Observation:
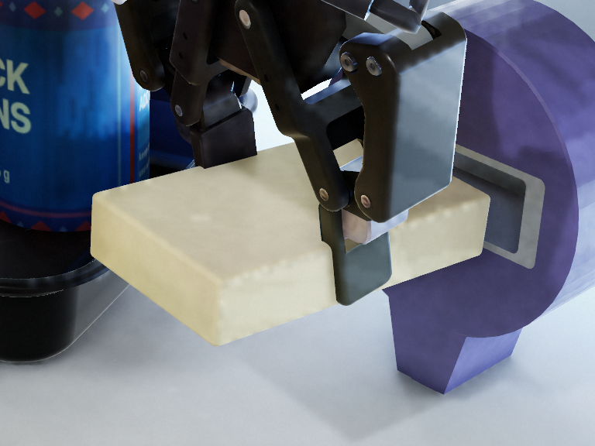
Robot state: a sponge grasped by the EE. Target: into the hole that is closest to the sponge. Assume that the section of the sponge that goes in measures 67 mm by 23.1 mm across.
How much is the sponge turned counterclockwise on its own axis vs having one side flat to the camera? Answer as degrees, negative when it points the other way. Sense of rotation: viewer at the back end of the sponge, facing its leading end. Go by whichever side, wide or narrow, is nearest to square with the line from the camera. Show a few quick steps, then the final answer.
Across its leading end, its midline runs from [415, 216] to [423, 157]
Square to the camera, that would run from [428, 219] to [409, 156]
So it's rolled about 35° clockwise
Final answer: -35
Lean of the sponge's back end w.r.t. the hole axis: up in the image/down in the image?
Up
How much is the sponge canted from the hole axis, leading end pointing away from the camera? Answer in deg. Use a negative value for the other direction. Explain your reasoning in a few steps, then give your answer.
If it were straight, the sponge would be seen about 45° from end-on
It's seen about 48° from end-on
Its back end leans 48 - 45 = 3° away from the camera, so its leading end points toward the camera
Final answer: -3
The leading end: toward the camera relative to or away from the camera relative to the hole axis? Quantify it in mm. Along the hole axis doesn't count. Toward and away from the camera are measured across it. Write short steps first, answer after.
Leading end at [419, 187], hole at [439, 182]
Gap along the axis ≈ 4.3 mm
Pushed straight in, it lands at [427, 183]
Its miss has a component of 11.4 px away from the camera
Scale that way ≈ 2.05 px/mm
Offset = 11.4 / 2.05 = 5.6 mm
Final answer: 5.6 mm away
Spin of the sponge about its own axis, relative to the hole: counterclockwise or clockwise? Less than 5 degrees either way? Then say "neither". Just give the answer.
neither
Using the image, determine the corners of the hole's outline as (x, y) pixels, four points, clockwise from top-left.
[365, 113], [526, 181], [517, 255], [360, 183]
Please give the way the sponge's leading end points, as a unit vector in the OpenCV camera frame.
[0.76, -0.23, 0.61]
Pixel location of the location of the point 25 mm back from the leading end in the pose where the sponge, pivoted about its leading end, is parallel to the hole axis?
[371, 209]
